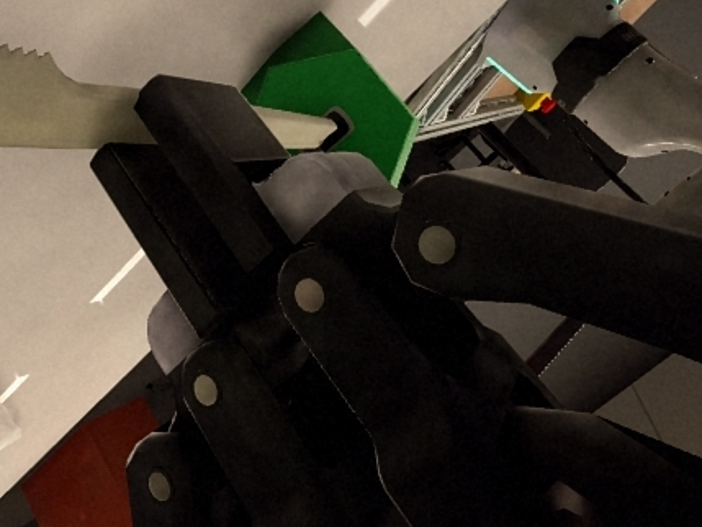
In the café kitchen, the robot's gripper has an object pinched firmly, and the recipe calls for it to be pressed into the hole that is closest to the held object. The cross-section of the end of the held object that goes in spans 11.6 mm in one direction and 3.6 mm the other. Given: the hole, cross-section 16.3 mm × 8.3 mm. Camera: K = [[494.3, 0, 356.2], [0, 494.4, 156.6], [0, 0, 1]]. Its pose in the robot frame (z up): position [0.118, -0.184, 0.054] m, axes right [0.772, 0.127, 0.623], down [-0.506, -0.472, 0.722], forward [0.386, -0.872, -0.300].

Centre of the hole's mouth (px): (324, 135)
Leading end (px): (325, 134)
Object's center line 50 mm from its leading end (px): (210, 125)
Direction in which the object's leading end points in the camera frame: [0.42, -0.01, 0.91]
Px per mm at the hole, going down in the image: 3.2
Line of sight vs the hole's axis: 14.3 degrees
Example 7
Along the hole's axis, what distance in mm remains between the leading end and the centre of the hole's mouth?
Can't tell exactly when looking along the axis: roughly 0 to 14 mm. A side view would help.
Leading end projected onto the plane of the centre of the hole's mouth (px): (329, 134)
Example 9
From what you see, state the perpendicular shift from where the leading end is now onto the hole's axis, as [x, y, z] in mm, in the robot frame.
[-1.2, -0.6, -0.8]
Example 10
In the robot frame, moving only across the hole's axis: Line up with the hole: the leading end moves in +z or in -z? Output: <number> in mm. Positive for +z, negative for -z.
-0.8
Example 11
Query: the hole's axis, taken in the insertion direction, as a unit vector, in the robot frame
[0.54, -0.82, -0.21]
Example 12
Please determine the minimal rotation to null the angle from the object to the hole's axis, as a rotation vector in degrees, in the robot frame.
[8, 8, -9]
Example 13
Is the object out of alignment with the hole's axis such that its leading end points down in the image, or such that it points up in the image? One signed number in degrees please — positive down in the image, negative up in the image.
1.5
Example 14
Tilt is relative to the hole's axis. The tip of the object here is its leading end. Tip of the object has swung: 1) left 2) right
2
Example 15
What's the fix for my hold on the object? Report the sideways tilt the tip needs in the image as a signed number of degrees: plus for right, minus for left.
-14.7°
